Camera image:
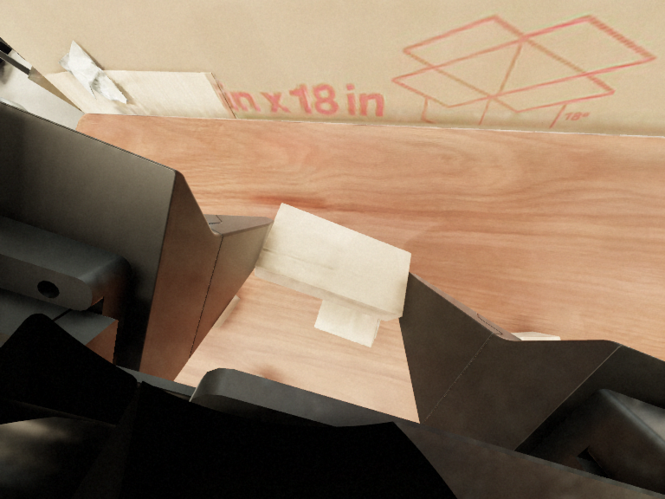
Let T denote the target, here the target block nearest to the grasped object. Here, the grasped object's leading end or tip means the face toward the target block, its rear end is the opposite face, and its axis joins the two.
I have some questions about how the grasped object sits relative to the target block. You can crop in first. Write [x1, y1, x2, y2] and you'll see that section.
[230, 190, 480, 440]
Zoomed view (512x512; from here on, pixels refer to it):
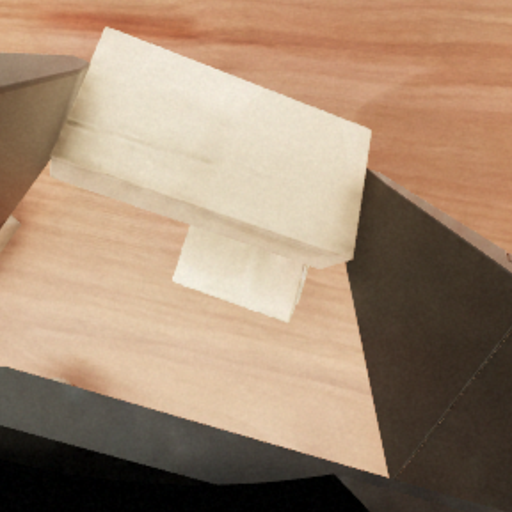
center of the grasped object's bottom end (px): [208, 162]
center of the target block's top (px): [245, 242]
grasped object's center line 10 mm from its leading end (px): [221, 148]
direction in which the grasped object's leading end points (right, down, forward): [-0.28, 0.36, 0.89]
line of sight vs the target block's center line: 8°
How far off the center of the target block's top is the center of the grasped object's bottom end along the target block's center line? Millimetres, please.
Can't tell exactly from nearly end-on: probably 8 to 22 mm. A side view would help.
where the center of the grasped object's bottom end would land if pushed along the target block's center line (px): [222, 170]
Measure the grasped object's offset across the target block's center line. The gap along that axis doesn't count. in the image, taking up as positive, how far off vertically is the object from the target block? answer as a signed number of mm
+18 mm
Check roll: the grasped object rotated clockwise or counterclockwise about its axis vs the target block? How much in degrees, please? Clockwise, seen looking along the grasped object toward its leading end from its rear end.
counterclockwise, 1°
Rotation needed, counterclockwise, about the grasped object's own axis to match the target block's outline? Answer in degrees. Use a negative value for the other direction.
-1
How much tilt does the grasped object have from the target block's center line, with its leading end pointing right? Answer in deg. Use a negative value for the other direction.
-28
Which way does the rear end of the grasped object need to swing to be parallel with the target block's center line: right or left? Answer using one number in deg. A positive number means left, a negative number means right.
28
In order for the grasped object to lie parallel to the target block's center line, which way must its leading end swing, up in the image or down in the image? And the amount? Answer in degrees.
up, 11°
